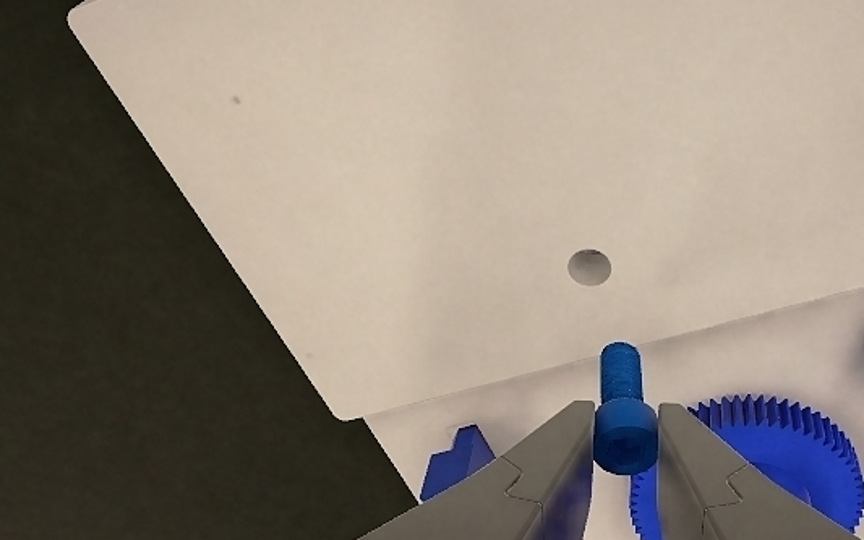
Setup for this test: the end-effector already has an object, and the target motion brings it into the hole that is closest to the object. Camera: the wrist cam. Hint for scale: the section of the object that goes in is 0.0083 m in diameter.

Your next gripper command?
Swing the object's rear end 4.3° left, pivoting on its leading end. Move the object 8.2 mm left and 7.1 mm closer to the camera. Then slide it straight in.
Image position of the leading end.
x=620, y=357
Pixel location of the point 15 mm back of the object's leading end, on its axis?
x=623, y=404
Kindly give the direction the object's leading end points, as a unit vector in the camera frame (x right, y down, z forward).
[-0.03, -0.61, 0.79]
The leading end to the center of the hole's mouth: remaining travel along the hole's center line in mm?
21.2 mm
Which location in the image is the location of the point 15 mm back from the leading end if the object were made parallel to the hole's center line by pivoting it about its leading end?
x=617, y=404
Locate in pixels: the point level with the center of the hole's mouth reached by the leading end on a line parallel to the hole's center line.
x=624, y=299
